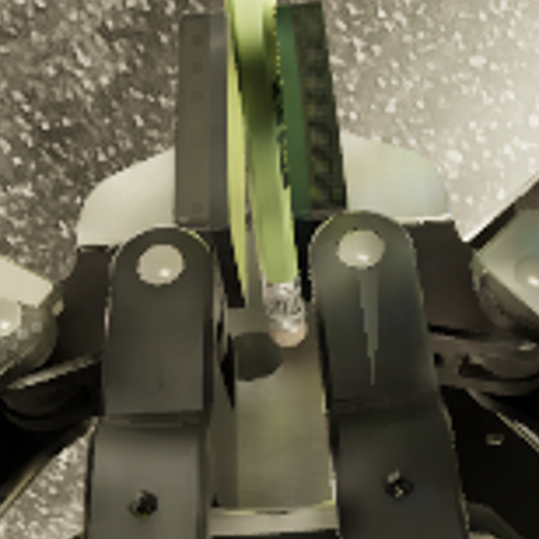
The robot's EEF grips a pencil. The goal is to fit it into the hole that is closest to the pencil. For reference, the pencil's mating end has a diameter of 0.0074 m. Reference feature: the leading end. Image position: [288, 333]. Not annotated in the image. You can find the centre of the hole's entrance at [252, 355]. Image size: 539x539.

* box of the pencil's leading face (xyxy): [270, 319, 306, 347]
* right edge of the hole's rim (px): [283, 348]
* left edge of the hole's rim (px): [221, 362]
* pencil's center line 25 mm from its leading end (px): [278, 248]
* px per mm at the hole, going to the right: 5.2
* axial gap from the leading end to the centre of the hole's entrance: 3.1 mm
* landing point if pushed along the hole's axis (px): [290, 342]
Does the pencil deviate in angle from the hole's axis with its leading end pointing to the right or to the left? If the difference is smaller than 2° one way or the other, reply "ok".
left
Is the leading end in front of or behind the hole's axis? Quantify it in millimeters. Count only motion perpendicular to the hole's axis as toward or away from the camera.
1.1 mm behind
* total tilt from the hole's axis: 4°
